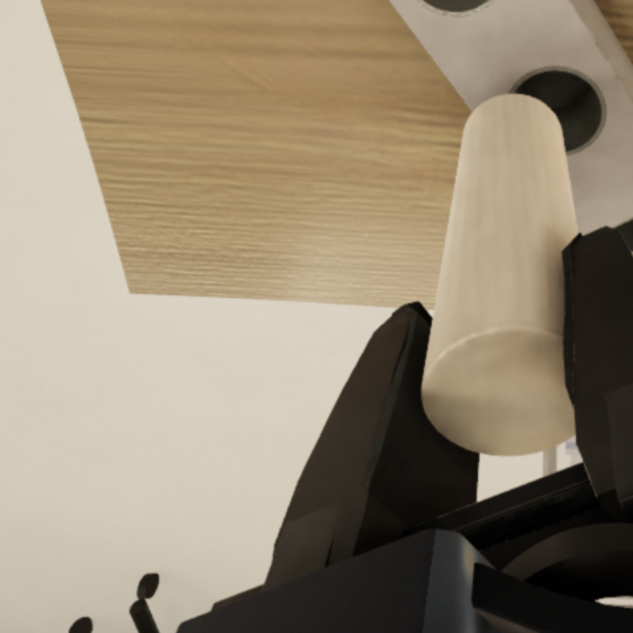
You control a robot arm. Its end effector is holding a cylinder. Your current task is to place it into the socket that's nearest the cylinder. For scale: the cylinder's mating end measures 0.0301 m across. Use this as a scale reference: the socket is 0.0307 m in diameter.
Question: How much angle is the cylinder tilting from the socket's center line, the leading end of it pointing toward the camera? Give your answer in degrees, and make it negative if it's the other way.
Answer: -2
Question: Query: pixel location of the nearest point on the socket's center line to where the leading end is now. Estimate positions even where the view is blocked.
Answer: (555, 143)
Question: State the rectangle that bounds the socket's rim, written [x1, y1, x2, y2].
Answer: [509, 70, 601, 152]
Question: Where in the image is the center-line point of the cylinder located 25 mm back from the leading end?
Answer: (513, 183)
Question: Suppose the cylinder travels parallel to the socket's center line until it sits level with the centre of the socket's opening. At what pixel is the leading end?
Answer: (517, 107)
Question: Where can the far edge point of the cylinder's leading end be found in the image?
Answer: (510, 179)
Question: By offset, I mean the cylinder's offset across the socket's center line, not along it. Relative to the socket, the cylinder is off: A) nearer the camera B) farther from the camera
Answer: A
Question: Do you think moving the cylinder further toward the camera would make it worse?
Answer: Yes
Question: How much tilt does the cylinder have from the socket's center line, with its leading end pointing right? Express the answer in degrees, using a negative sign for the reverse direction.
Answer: -4
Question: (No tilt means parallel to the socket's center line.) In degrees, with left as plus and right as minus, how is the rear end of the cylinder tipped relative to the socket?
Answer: -4°
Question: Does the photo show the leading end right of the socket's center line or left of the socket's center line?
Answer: left
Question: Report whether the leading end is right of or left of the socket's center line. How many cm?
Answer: 1.28 cm left
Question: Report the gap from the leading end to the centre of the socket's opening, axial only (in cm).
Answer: 1.96
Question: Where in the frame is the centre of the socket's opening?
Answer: (555, 113)
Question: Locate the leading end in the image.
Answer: (513, 137)
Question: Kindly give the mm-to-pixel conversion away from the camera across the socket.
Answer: 2.7
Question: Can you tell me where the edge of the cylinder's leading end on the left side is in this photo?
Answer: (463, 135)
